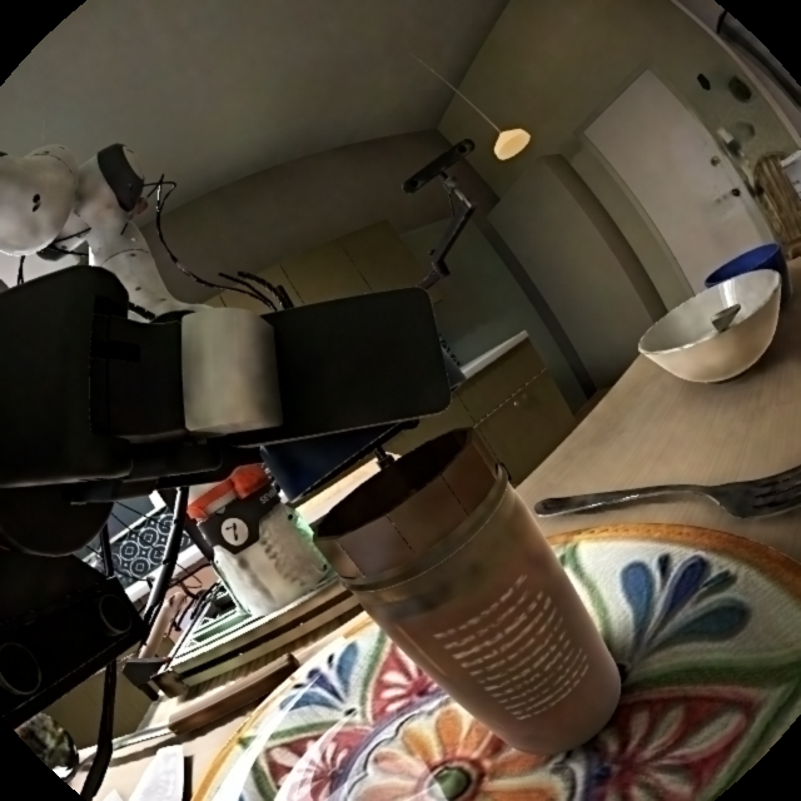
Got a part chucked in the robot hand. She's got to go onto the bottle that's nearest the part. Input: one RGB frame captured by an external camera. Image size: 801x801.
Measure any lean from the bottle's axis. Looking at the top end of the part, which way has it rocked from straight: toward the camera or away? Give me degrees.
Away from the camera, 7°
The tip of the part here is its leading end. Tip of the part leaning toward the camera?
Yes
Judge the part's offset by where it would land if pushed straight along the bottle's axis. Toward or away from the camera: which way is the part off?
Away from the camera
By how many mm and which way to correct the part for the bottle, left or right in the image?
2.9 mm left
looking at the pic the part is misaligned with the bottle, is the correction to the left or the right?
to the left
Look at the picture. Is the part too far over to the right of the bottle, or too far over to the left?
right
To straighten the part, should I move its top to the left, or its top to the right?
Top to the right
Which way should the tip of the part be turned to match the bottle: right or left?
Left
